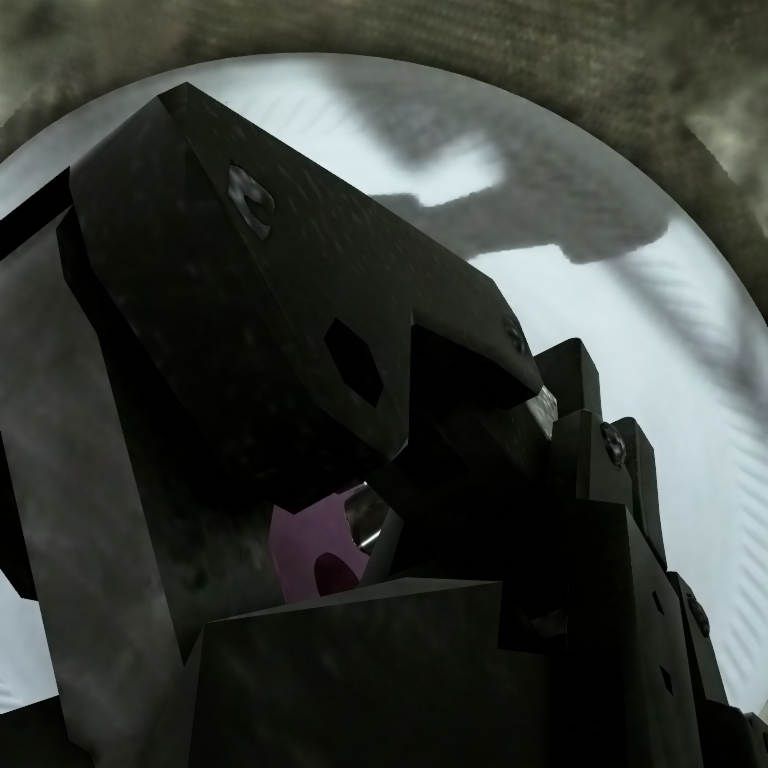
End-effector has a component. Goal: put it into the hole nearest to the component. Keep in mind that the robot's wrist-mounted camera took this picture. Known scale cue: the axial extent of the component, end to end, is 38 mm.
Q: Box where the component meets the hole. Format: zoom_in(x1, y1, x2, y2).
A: zoom_in(170, 380, 450, 660)
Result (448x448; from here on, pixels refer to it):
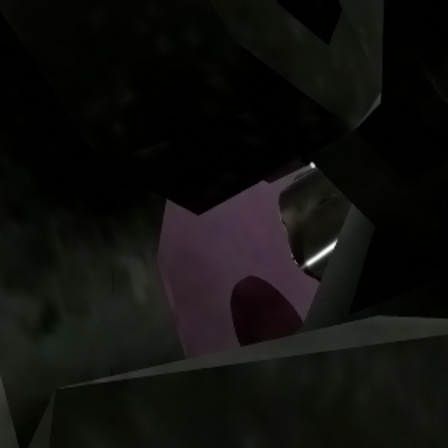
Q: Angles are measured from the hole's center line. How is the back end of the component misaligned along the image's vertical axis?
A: Tilted down
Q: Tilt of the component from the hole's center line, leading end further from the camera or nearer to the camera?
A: further
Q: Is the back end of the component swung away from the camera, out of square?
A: No
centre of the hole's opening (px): (277, 340)
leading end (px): (317, 236)
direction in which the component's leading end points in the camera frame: [-0.80, 0.46, 0.40]
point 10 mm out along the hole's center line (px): (346, 299)
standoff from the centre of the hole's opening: 10.7 mm
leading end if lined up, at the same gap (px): (351, 296)
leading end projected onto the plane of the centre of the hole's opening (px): (244, 280)
